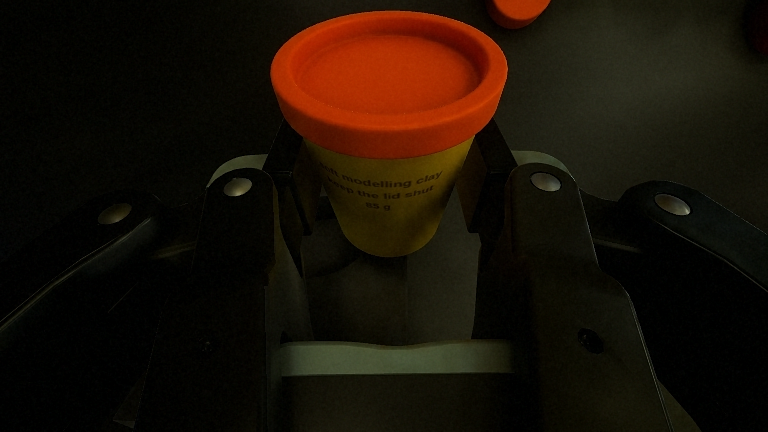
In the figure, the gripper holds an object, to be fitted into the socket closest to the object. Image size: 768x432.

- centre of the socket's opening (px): [318, 230]
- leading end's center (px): [389, 211]
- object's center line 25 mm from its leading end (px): [388, 159]
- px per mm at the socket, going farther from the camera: 1.8
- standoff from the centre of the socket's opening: 8.8 mm
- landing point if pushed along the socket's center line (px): [389, 228]
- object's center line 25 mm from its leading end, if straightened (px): [387, 149]

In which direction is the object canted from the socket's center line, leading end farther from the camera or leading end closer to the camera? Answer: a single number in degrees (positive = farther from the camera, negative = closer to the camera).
11

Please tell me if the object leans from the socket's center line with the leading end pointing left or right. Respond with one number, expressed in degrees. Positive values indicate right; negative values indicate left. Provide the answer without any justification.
1
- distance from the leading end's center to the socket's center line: 27.4 mm
